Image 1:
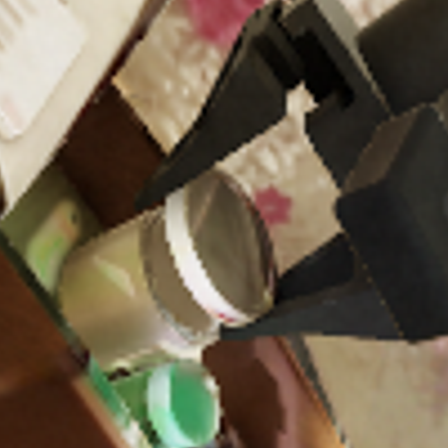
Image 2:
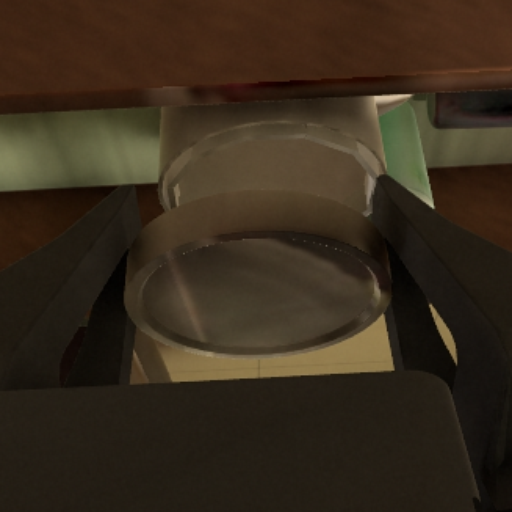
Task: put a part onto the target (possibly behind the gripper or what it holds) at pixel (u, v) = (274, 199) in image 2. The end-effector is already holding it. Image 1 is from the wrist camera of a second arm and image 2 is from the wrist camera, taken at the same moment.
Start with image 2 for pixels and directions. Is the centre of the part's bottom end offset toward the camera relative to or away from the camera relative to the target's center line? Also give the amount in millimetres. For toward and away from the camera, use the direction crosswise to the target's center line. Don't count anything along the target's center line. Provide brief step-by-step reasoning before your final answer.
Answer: Image 2: leading end at (258, 265), target at (274, 199)
Image 1: leading end at (214, 248), target at (189, 272)
Let g be the gap along the axis, d the offset away from image 2's camera, and s the offset to the right in image 2
s ≈ -4.2 mm
In image 2 it looks 13.3 mm out along the axis: 0.84 g + 0.54 d + 0.01 s = 13.3
In image 1 it looks 11.9 mm out along the axis: 0.79 g - 0.57 d + 0.22 s = 11.9
Solving: g = 16.0 mm, d = -0.3 mm
Answer: Toward, 0.3 mm
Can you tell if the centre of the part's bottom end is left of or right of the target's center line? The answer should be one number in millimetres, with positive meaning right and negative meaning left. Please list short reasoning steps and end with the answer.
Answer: Leading end at (258, 265), target at (274, 199)
Gap along the axis ≈ 16.0 mm
Pushed straight on, it lands at (255, 199)
Its miss has a component of 19.0 px left
Scale that way ≈ 4.59 px/mm
Offset = 19.0 / 4.59 = 4.1 mm
Answer: -4.1
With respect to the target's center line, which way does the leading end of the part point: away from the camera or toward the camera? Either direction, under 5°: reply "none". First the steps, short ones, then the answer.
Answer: Leading end at (258, 265)
10 mm back along its center line: (260, 309)
If it were straight, that would be at (260, 310)
The difference has a component of 1.1 px toward the camera
At about 2.12 px/mm, that's 1.1 / 2.12 = 0.5 mm
Its rear end leans asin(0.5 / 10) = 3° that way, so its leading end points away from the camera
Answer: none
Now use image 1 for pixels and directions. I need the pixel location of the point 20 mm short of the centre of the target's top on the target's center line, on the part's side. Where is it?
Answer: (228, 255)
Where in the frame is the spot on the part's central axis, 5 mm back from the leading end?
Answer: (224, 243)
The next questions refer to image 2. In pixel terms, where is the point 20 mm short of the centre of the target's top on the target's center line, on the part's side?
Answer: (279, 282)
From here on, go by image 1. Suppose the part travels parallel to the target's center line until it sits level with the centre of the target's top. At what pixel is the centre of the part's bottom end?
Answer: (183, 262)
